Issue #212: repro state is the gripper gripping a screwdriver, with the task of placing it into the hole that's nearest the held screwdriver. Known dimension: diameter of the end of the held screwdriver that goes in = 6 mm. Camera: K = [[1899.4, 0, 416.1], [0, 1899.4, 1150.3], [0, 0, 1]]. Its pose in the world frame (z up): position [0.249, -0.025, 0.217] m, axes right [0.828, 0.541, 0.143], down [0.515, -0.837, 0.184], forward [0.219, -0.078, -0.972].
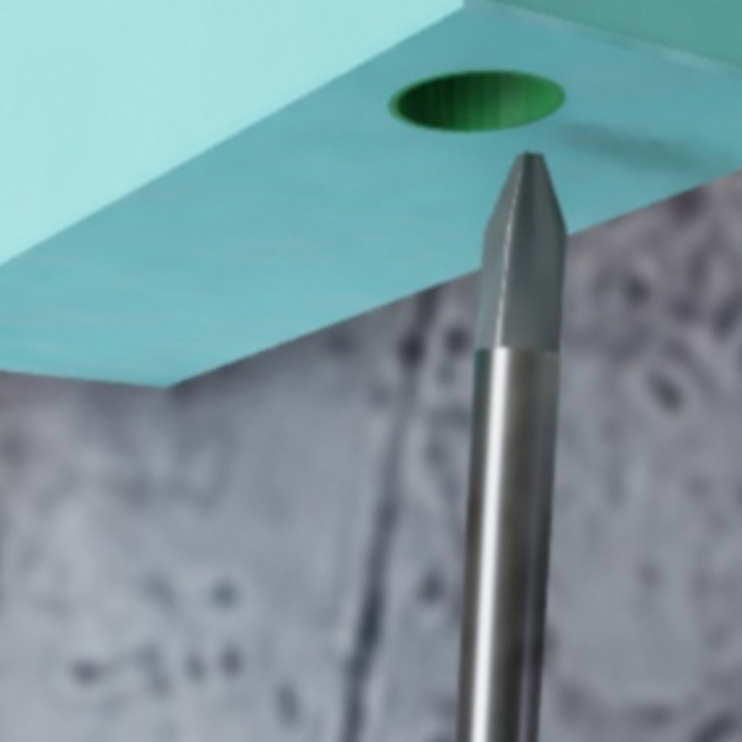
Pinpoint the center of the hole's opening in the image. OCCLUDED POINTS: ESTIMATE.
[476, 102]

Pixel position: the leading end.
[529, 154]

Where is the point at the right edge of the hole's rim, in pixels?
[557, 97]

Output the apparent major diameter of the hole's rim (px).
161 px

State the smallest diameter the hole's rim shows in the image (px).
56 px

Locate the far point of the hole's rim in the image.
[478, 129]

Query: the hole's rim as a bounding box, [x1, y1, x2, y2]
[396, 72, 557, 129]

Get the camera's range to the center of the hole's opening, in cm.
13.6 cm

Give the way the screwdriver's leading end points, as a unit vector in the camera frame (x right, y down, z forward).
[0.05, -0.96, -0.27]

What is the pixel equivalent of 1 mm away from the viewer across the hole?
5.5

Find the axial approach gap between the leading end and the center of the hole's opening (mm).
2.3 mm

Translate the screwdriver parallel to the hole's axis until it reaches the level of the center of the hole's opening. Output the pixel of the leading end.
[528, 116]

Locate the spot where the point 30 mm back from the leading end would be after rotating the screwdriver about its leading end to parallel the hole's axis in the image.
[541, 634]

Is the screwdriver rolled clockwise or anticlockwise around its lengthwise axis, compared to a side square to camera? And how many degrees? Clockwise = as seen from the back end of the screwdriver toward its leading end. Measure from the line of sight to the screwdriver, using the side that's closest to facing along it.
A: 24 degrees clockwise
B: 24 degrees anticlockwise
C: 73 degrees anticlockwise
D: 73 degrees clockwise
A

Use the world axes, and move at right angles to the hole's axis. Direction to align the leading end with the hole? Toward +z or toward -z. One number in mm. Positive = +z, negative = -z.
2.4

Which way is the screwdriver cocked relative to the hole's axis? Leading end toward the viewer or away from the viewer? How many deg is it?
toward, 4 degrees

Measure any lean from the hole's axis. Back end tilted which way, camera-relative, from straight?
Away from the camera.

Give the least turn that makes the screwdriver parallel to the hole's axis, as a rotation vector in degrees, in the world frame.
[-4, -3, 4]

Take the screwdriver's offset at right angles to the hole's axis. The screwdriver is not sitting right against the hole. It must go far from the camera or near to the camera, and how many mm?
Near to the camera, by 3.1 mm.

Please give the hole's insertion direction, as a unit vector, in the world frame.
[-0.58, 0.81, 0.00]

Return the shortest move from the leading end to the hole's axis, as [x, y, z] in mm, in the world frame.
[-3.1, -2.2, 2.4]

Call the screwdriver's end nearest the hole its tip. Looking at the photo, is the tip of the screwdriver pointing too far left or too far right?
It's pointing too far right.

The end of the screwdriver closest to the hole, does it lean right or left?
It leans right.
